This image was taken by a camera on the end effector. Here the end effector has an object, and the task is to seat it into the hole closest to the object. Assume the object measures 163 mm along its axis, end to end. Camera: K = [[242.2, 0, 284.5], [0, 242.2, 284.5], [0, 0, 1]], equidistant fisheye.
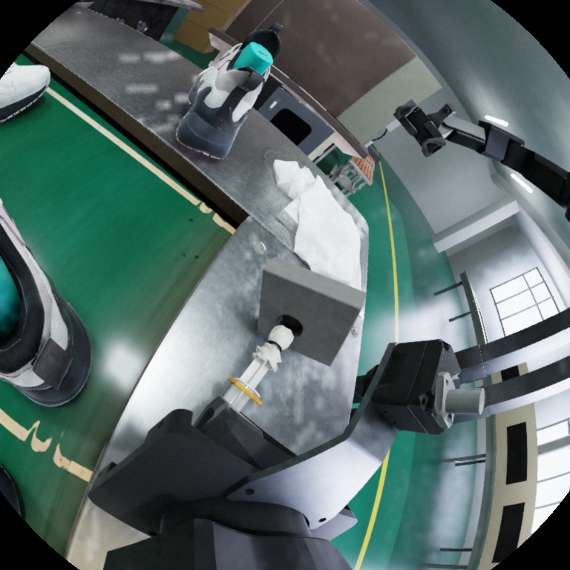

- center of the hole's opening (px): (289, 326)
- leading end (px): (286, 330)
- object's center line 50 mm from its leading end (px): (252, 376)
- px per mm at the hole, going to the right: 1.2
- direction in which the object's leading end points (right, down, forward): [0.51, -0.61, 0.60]
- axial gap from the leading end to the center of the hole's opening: 3 mm
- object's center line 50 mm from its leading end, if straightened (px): (258, 376)
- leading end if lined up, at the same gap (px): (288, 328)
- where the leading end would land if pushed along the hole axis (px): (288, 327)
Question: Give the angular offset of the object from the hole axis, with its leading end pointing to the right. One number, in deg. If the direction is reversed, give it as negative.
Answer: +3.9
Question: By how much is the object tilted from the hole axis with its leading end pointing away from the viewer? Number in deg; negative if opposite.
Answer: -8.0
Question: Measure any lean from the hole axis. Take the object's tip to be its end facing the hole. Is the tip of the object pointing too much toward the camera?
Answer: Yes
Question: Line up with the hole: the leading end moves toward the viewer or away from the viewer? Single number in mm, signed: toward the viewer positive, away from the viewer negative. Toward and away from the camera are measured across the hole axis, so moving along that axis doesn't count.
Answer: +3
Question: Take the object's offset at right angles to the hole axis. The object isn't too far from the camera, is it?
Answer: Yes, it is.
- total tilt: 8.9°
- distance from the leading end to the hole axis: 3 mm
